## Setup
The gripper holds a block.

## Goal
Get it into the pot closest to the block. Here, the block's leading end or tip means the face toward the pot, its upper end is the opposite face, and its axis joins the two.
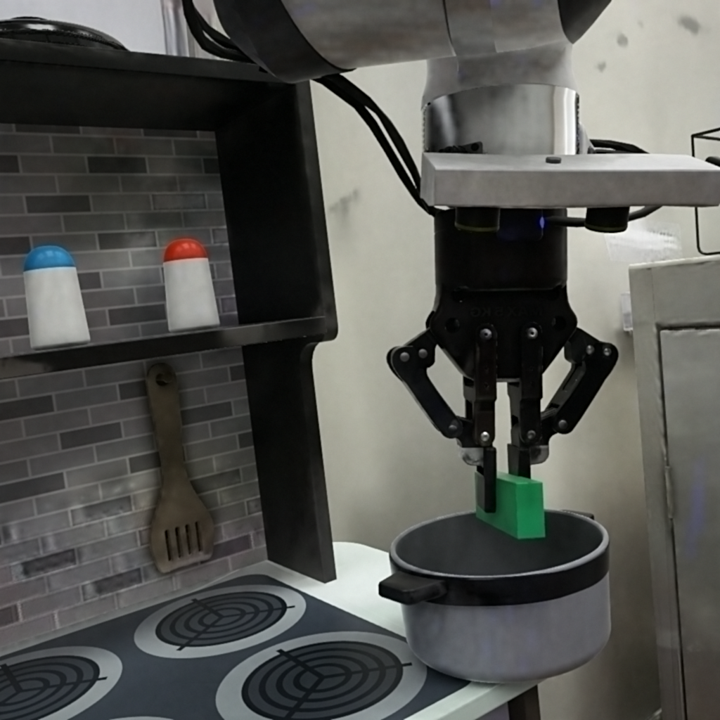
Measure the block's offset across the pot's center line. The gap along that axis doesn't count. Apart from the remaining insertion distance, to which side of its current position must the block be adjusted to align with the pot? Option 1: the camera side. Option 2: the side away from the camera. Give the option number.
2
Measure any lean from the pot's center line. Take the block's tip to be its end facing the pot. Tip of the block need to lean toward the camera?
No
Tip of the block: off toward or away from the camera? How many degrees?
Toward, 9°
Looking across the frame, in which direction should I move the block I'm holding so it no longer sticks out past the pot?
To the left.
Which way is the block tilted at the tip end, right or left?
Left
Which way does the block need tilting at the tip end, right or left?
Right
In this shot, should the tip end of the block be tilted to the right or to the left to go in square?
It should be tilted to the right.
